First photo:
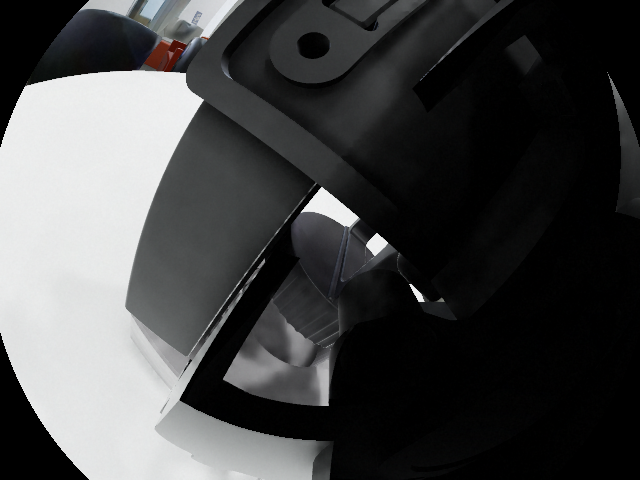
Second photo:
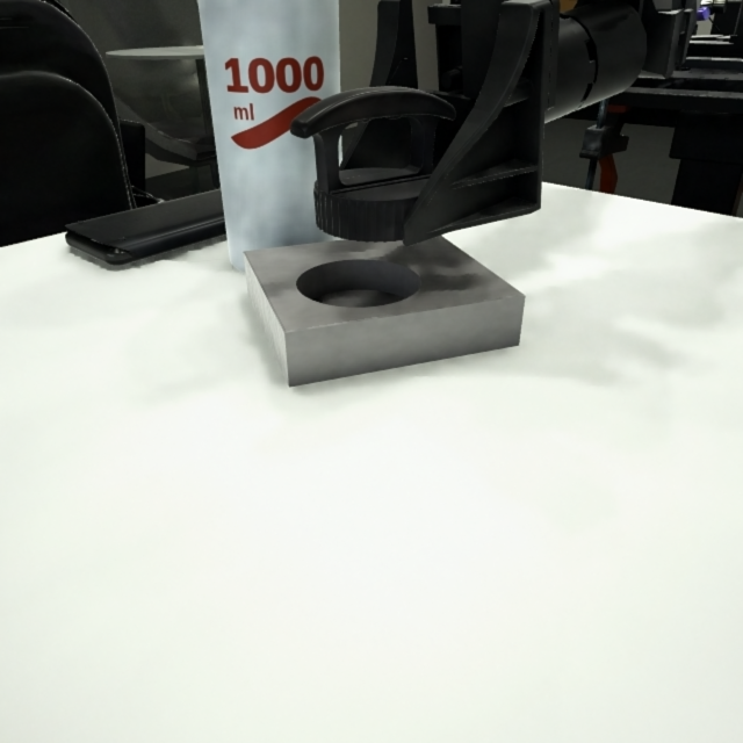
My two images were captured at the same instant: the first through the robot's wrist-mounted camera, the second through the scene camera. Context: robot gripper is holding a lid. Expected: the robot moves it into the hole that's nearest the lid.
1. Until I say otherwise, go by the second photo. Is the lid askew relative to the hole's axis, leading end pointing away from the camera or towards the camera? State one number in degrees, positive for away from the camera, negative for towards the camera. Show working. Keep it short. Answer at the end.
If it were straight, the lid would be seen about 73° from end-on
It's seen about 72° from end-on
Its back end leans 73 - 72 = 1° towards the camera, so its leading end points away from the camera
Final answer: 1
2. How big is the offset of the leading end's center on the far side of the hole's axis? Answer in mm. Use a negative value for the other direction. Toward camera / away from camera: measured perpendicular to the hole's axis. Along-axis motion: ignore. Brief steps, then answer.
The second photo: leading end at (376,222), hole at (358,281)
The first photo: leading end at (321,289), hole at (294,312)
Let g be the gap along the axis, d the offset away from the second photo's camera, and s the offset to the right in the second photo
s ≈ 10.6 mm
In the second photo it looks 32.9 mm out along the axis: 0.93 g + 0.38 d - 0.01 s = 32.9
In the first photo it looks -0.3 mm across the axis (down is positive): 0.98 d - 0.2 s = -0.3
Solving: g = 34.7 mm, d = 1.9 mm
Final answer: 1.9
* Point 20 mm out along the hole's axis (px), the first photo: (313,296)
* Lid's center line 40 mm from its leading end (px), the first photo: (378,239)
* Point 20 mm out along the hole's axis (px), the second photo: (358,248)
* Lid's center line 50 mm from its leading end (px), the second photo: (376,128)
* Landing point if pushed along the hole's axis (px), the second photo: (376,280)
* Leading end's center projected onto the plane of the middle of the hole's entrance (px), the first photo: (284,319)
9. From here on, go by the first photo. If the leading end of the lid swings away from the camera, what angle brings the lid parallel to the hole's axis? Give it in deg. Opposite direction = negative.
0
